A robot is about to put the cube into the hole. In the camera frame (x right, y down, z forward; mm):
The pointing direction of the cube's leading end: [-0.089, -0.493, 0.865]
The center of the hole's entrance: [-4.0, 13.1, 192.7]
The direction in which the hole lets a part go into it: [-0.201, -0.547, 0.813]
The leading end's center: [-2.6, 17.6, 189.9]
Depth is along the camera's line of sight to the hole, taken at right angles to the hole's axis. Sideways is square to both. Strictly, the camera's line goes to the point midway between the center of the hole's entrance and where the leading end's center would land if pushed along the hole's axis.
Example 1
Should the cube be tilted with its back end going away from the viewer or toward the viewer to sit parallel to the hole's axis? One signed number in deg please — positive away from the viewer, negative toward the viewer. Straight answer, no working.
5.6
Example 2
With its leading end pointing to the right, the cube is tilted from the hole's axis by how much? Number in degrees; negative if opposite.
5.4
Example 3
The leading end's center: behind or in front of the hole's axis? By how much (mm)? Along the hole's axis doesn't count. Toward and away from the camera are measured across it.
2.3 mm behind
